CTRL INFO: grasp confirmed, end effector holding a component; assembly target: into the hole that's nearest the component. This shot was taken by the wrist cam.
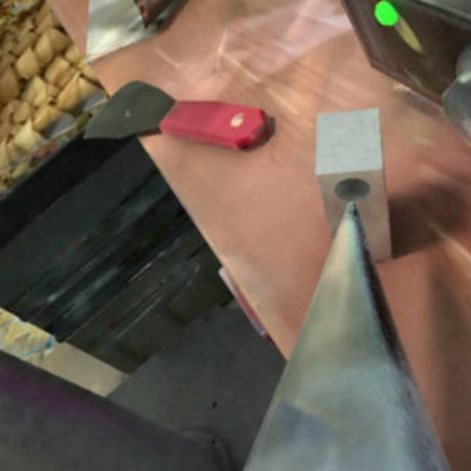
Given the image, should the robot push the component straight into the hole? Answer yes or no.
No. Tilt the component's rear end 12.5° to the far side, pivoting on its leading end. Shift the component 5.2 mm to the near side. Then push it straight in.
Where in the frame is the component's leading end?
(351, 202)
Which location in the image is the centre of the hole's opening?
(352, 190)
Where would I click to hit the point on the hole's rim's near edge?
(352, 178)
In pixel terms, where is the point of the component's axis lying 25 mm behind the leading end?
(351, 241)
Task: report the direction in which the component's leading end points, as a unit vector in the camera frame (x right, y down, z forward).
[0.04, -0.63, 0.78]
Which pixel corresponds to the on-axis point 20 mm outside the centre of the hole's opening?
(353, 227)
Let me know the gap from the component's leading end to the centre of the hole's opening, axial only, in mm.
2.9
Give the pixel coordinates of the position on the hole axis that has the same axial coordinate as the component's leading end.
(352, 195)
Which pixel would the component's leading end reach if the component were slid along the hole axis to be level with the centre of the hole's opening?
(351, 197)
